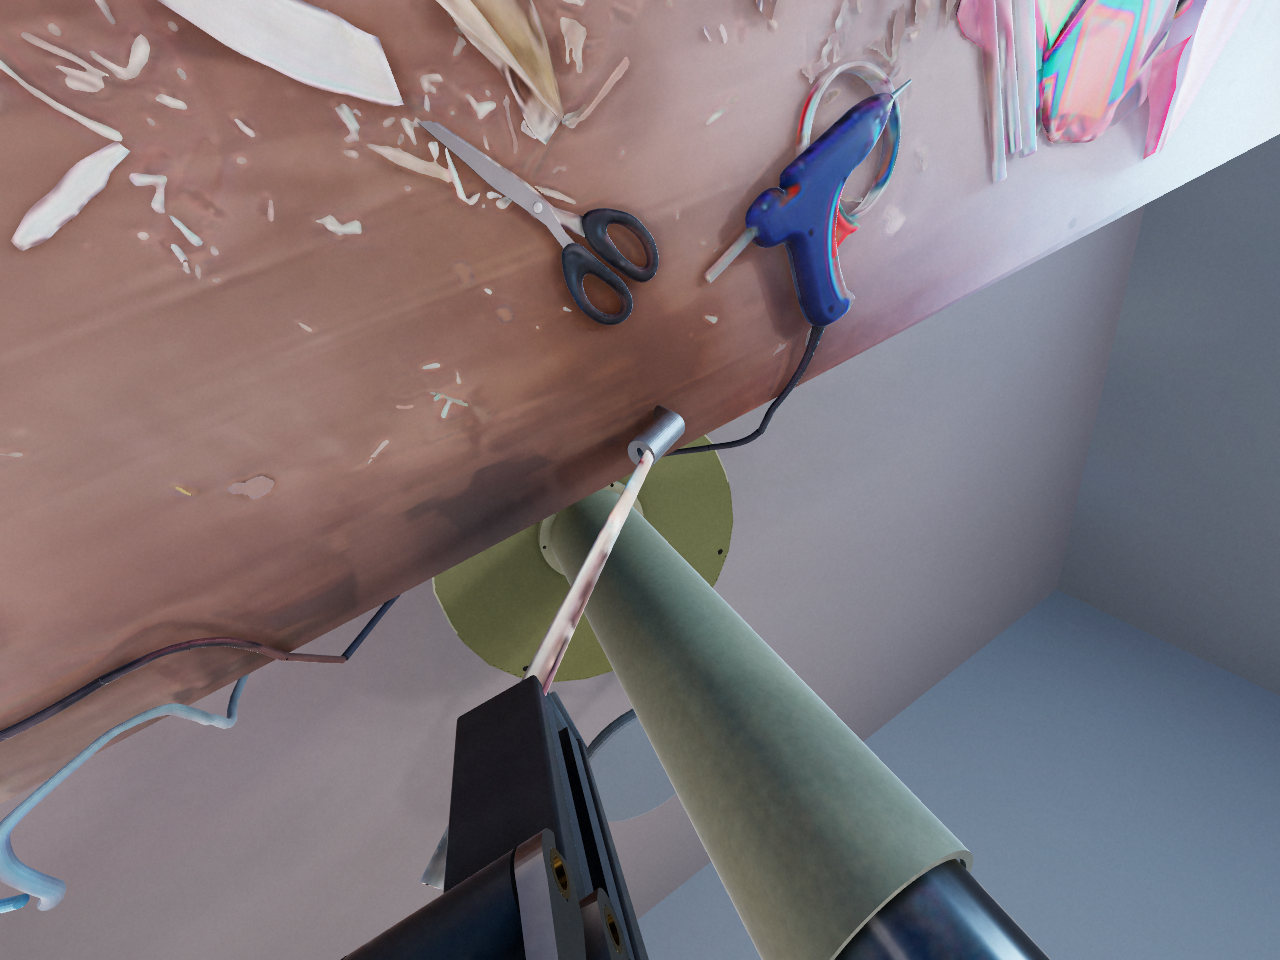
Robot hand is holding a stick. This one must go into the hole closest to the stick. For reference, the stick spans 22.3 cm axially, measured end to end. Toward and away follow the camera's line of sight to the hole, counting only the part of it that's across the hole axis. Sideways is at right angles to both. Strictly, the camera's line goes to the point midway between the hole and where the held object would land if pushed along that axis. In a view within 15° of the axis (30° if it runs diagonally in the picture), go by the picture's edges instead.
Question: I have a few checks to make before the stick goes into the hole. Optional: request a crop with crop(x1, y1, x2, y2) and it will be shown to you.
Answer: crop(600, 410, 700, 510)
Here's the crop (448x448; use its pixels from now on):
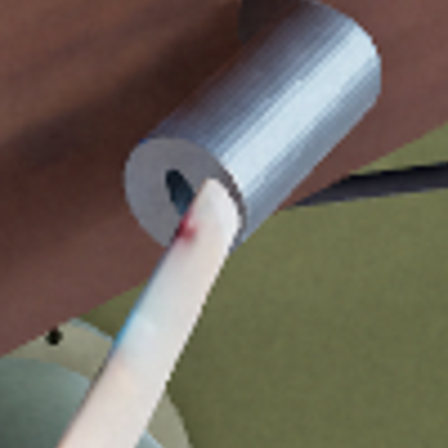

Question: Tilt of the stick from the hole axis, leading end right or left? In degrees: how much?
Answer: left, 9°

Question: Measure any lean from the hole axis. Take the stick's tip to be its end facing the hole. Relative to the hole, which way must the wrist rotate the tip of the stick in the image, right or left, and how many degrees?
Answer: Right, 9 degrees
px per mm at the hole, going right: 6.9

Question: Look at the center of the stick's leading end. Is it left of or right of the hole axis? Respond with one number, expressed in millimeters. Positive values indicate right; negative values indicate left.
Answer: +4.1

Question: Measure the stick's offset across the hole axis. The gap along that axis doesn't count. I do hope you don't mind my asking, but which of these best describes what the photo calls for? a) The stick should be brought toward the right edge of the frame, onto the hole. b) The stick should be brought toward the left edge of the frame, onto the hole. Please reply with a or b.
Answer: b

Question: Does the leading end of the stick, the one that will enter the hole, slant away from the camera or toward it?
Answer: away
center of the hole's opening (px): (184, 199)
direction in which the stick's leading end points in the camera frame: [0.23, -0.48, 0.85]

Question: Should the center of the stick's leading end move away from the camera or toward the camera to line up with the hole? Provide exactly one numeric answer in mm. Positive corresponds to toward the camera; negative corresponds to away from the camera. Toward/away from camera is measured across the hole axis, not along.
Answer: -7.7

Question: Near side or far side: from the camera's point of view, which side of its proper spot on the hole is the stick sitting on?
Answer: Near side
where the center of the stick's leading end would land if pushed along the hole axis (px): (231, 192)
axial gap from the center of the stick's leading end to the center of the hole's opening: 2.9 mm
